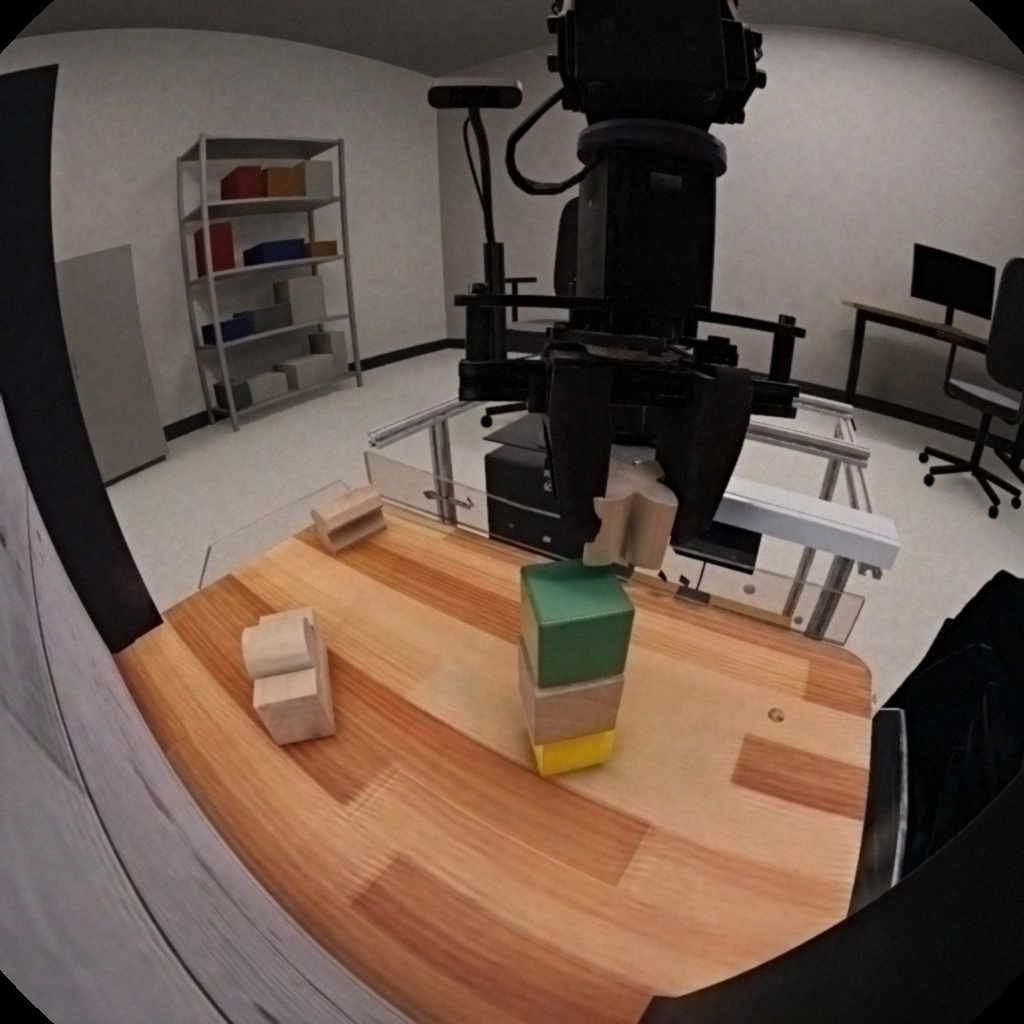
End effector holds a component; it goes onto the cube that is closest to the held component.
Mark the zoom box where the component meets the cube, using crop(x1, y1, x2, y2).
crop(480, 410, 760, 690)
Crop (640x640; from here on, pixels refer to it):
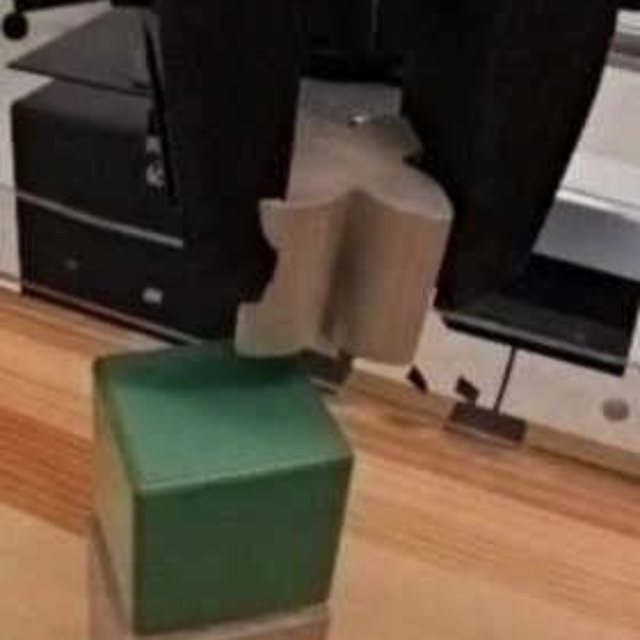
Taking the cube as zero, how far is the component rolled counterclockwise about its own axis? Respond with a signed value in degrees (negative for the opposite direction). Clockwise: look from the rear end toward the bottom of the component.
-16
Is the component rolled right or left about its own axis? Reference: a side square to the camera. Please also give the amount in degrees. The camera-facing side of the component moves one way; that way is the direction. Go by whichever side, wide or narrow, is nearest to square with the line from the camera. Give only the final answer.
11° right
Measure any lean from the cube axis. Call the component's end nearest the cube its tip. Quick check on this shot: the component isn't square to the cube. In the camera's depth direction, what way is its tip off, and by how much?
Away from the camera, 7°
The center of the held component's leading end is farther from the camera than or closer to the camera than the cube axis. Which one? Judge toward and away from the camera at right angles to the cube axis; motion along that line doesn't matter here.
farther
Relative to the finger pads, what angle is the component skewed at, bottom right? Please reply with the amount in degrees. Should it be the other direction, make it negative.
1
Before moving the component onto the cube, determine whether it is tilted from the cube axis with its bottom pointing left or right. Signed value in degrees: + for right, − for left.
-4
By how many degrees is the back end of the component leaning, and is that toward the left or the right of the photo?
4°, toward the right.
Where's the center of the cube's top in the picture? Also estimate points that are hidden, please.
[217, 401]
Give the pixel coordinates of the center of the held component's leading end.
[322, 304]
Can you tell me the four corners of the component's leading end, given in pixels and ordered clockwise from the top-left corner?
[233, 246], [396, 258], [418, 369], [234, 357]
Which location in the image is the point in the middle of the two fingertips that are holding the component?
[335, 263]
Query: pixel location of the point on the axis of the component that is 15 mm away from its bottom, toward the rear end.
[338, 216]
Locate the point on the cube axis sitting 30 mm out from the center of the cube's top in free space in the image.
[228, 197]
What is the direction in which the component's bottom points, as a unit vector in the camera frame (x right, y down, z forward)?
[-0.01, 0.81, 0.59]
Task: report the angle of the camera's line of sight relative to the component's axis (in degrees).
51
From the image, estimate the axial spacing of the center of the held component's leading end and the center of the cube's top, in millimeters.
6.6
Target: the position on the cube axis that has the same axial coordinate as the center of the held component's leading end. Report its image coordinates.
[220, 361]
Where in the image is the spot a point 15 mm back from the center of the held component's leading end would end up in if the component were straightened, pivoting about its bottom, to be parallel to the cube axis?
[331, 208]
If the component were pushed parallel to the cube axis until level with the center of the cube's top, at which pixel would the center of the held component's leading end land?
[317, 344]
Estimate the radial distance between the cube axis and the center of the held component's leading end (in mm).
20.0
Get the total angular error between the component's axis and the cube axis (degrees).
8
